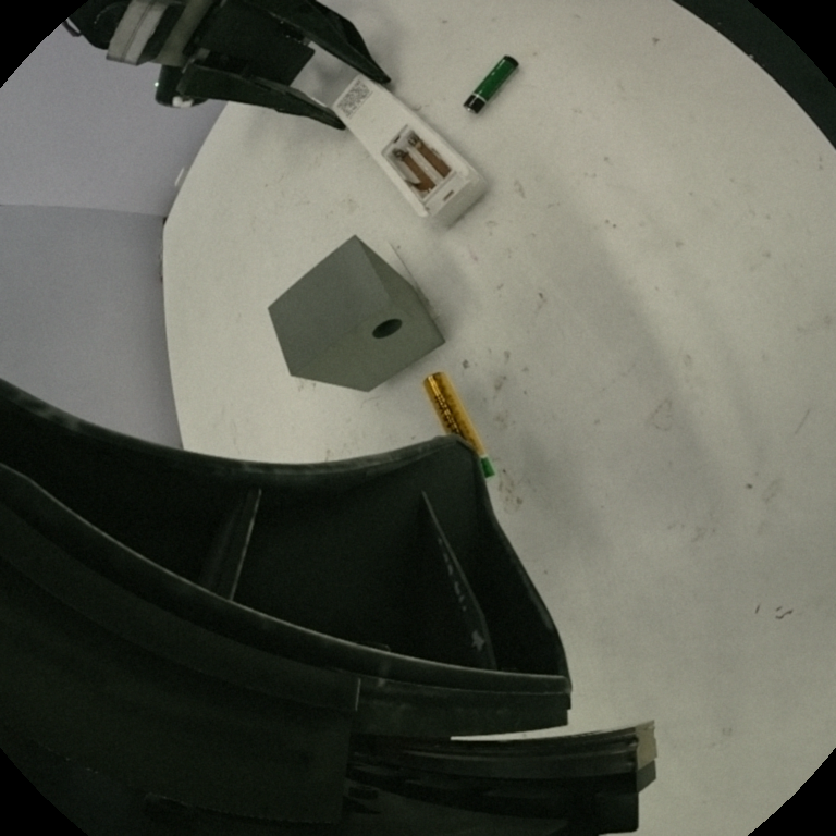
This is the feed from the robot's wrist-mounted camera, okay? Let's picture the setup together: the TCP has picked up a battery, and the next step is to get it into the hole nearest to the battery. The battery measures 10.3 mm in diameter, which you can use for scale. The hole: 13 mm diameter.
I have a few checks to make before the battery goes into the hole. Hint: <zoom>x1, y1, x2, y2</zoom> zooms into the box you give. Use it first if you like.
<zoom>310, 270, 510, 470</zoom>
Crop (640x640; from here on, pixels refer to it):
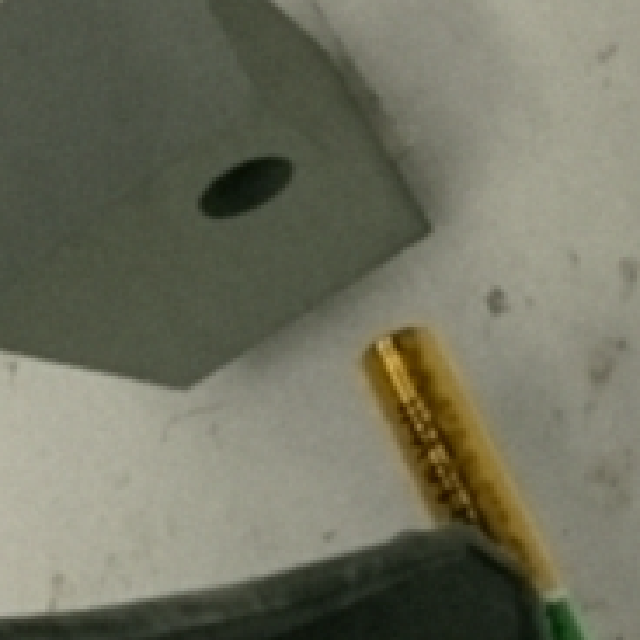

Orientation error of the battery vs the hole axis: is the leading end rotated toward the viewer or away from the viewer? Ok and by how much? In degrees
away, 9.5°

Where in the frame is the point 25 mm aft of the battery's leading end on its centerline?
x=484, y=532

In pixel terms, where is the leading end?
x=396, y=349

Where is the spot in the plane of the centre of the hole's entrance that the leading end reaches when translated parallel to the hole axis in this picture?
x=298, y=165

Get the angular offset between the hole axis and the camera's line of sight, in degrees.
62.6°

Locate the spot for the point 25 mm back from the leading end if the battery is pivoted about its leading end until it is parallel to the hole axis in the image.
x=493, y=537

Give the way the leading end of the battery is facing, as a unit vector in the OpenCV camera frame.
[-0.37, -0.85, 0.38]
